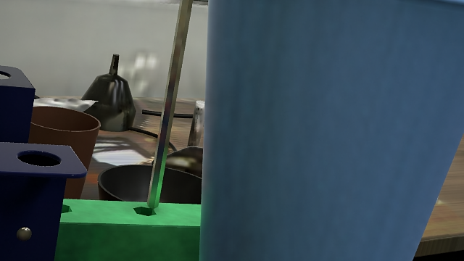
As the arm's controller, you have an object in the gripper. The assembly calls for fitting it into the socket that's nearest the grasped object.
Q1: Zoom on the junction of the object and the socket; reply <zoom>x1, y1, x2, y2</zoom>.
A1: <zoom>110, 150, 210, 250</zoom>
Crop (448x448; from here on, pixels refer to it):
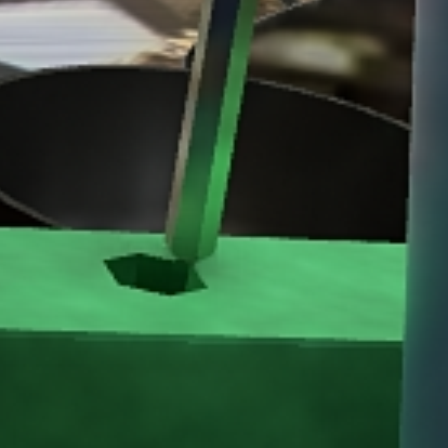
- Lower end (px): [188, 255]
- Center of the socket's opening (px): [154, 274]
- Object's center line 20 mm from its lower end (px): [220, 34]
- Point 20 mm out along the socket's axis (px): [194, 54]
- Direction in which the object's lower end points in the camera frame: [-0.16, 0.96, 0.23]
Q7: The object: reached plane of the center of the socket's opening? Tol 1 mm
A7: Yes
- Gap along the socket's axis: 0.3 mm
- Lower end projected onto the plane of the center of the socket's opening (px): [187, 258]
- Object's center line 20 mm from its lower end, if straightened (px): [228, 38]
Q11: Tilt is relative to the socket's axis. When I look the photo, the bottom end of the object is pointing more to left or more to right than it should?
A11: right
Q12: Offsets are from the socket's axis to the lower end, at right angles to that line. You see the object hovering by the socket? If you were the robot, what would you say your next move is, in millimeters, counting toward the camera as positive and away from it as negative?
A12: +5.0 mm
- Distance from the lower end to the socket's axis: 5.6 mm
